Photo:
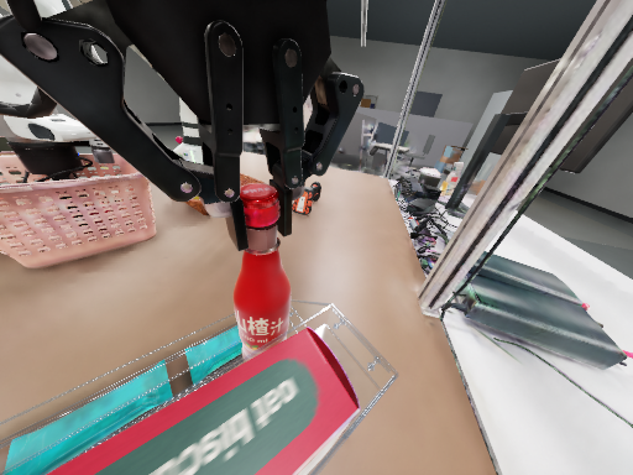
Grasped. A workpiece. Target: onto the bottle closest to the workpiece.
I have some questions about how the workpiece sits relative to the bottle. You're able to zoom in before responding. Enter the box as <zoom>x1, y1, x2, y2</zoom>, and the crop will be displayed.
<zoom>180, 150, 310, 280</zoom>
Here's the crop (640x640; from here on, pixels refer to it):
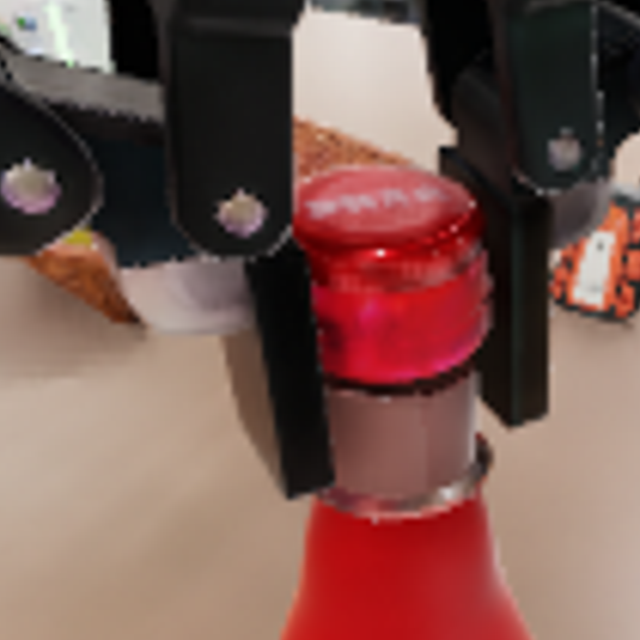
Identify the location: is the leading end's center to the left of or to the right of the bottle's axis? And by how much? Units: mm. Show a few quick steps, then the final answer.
Leading end at [389, 324], bottle at [394, 356]
Gap along the axis ≈ 4.4 mm
Pushed straight on, it lands at [390, 351]
Its miss has a component of 3.0 px to the left
Scale that way ≈ 7.17 px/mm
Offset = 3.0 / 7.17 = 0.4 mm
So: left, 0.4 mm
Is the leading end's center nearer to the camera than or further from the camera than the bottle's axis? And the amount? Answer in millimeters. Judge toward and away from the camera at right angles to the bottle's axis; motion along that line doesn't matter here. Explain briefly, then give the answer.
Leading end at [389, 324], bottle at [394, 356]
Gap along the axis ≈ 4.4 mm
Pushed straight on, it lands at [390, 351]
Its miss has a component of 5.6 px further from the camera
Scale that way ≈ 3.36 px/mm
Offset = 5.6 / 3.36 = 1.7 mm
So: further, 1.7 mm
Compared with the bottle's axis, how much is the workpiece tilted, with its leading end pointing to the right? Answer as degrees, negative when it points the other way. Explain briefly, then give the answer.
Leading end at [389, 324]
10 mm back along its center line: [383, 263]
If it were straight, that would be at [387, 259]
The difference has a component of 4.2 px to the left
At about 7.61 px/mm, that's 4.2 / 7.61 = 0.6 mm
Its top leans asin(0.6 / 10) = 3° that way, so its leading end points to the right
So: 3
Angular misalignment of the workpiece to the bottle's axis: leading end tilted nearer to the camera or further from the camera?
further
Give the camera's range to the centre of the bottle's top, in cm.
14.2 cm
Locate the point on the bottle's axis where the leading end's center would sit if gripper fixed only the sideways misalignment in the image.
[393, 330]
